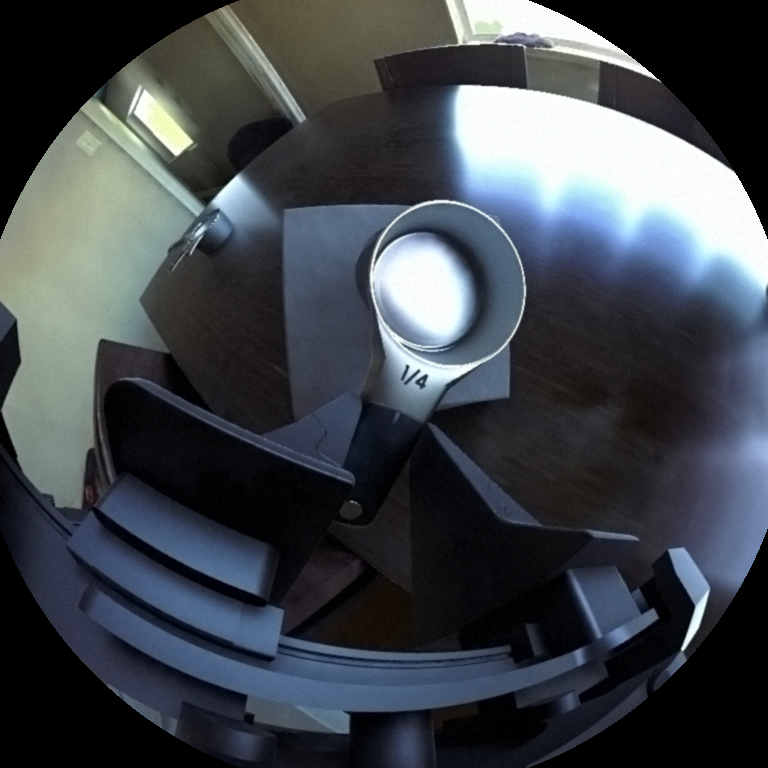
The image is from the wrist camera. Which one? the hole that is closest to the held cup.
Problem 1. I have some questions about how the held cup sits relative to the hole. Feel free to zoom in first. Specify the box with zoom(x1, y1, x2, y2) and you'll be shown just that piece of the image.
zoom(230, 170, 490, 430)
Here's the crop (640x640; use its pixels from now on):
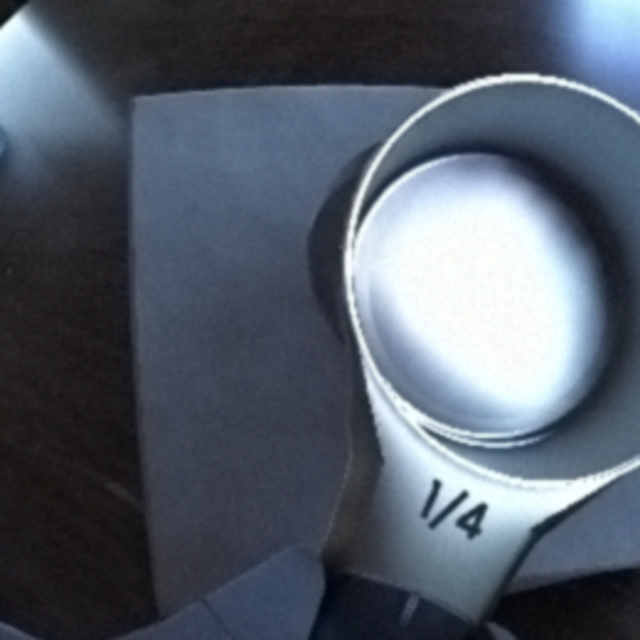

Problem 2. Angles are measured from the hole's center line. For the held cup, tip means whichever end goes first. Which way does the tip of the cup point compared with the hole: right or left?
Left

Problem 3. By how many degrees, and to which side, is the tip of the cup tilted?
2° to the left

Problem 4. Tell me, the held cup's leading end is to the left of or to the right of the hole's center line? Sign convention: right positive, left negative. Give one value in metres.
0.0008

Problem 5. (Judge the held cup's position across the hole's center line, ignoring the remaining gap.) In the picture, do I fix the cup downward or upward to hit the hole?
Fix it upward in the picture.

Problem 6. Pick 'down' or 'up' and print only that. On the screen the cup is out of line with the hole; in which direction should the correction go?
up

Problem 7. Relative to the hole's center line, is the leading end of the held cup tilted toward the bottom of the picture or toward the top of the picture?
Up

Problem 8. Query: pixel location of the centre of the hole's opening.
(445, 256)

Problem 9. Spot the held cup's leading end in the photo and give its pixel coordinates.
(493, 293)

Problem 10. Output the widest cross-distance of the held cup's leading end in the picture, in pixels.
310

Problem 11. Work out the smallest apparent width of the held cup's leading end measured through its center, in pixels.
289

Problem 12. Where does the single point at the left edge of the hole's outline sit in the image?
(307, 251)

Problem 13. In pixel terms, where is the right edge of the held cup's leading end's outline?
(629, 306)

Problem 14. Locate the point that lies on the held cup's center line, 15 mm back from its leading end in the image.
(529, 284)

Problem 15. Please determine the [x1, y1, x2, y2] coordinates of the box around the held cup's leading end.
[335, 143, 628, 449]

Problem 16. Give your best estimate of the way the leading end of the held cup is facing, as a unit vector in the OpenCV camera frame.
[-0.20, -0.22, 0.95]

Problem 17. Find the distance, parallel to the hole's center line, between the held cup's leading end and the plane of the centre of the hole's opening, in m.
0.0278 m

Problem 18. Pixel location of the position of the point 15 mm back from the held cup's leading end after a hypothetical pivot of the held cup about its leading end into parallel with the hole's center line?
(526, 277)

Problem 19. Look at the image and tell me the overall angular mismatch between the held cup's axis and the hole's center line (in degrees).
4
